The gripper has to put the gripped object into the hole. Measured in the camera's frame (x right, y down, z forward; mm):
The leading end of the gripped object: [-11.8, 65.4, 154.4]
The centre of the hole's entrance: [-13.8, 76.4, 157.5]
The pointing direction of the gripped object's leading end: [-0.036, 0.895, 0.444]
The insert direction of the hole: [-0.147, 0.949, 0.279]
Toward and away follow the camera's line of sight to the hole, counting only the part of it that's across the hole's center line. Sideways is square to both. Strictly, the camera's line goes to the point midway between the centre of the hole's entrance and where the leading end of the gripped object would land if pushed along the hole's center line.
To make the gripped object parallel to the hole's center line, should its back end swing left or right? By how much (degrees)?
6° right

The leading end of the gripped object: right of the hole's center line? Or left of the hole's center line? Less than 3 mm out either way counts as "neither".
neither

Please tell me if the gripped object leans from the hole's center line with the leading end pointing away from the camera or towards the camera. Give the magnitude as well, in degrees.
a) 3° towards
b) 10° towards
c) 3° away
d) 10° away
d
